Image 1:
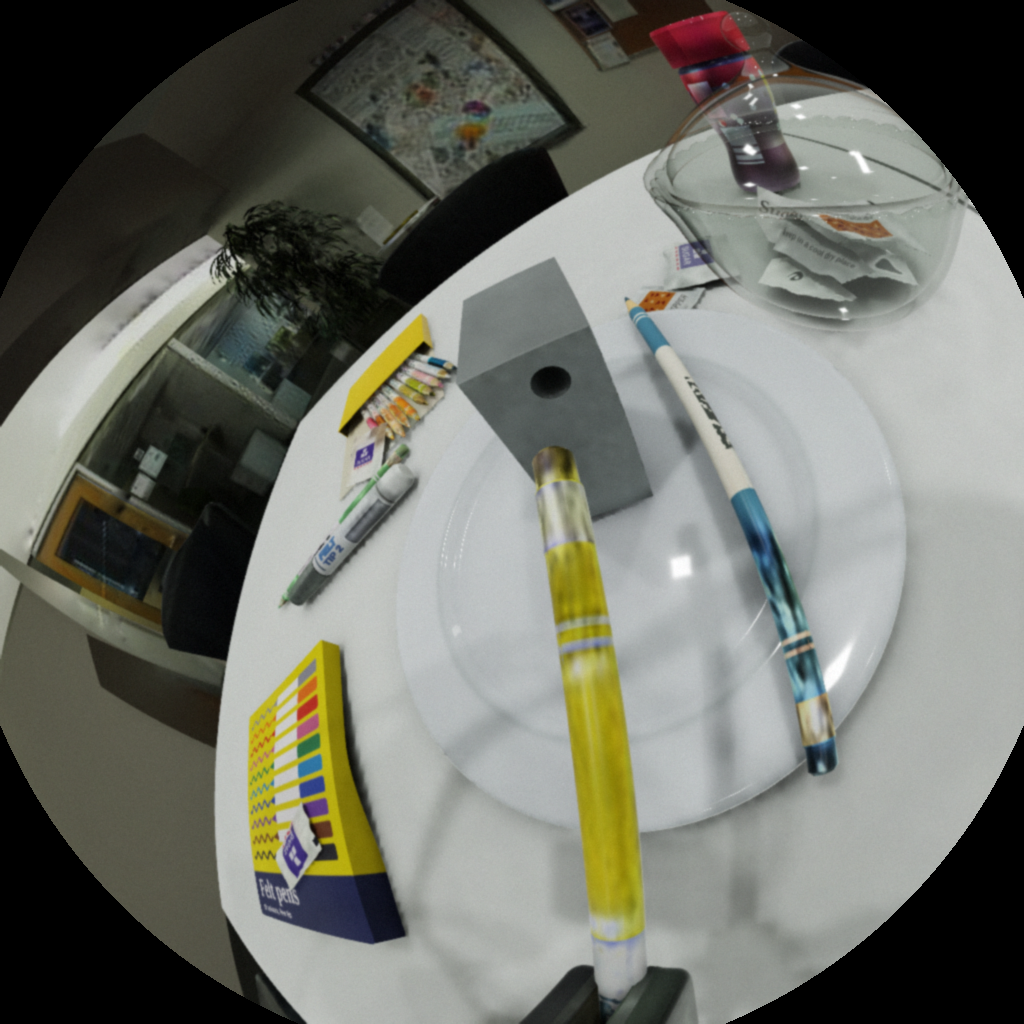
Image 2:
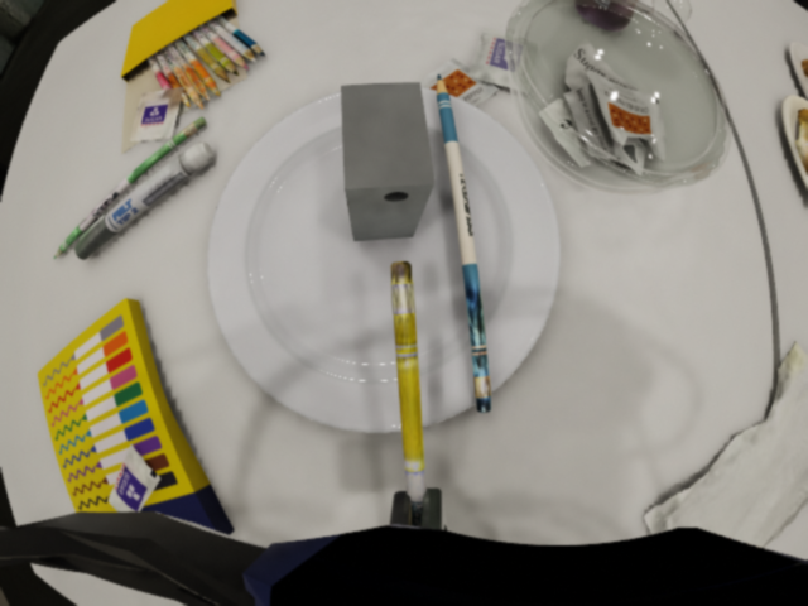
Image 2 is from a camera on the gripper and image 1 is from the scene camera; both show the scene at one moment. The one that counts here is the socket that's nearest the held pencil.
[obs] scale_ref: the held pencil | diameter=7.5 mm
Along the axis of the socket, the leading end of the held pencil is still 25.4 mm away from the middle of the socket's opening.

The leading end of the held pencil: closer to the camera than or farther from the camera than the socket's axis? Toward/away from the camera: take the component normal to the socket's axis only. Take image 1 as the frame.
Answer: Closer
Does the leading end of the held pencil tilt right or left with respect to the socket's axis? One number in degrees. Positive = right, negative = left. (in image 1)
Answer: -1
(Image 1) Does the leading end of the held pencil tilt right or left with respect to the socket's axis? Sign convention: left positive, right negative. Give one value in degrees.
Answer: 1
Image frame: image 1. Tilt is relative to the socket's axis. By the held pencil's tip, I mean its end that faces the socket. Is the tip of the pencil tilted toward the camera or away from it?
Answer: toward
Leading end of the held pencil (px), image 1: [552, 455]
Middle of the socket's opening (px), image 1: [550, 383]
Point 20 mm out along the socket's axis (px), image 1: [565, 448]
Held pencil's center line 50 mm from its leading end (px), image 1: [606, 793]
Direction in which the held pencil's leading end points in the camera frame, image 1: [-0.10, -0.88, 0.47]
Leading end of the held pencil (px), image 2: [400, 262]
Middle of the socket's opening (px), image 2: [396, 196]
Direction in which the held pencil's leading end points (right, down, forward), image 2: [-0.07, -1.00, -0.02]
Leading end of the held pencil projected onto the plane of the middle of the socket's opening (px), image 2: [393, 191]
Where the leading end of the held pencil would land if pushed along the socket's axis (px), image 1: [535, 367]
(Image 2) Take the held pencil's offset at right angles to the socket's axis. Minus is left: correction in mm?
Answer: 1 mm
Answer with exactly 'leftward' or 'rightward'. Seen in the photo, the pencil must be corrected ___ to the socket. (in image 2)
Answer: rightward
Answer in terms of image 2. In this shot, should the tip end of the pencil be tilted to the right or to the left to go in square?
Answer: It should be tilted to the left.
